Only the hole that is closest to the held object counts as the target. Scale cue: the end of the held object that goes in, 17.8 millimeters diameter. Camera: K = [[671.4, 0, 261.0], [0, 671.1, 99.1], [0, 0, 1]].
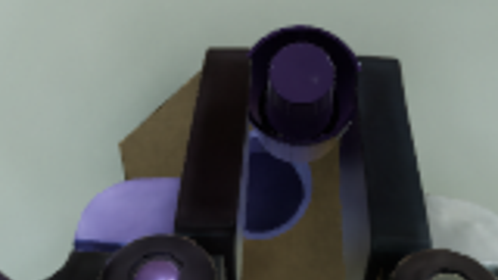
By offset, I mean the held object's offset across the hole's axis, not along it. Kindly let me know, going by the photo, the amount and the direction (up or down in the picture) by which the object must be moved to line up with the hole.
Down, 9 mm
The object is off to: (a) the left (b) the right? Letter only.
b
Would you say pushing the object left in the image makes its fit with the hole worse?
No
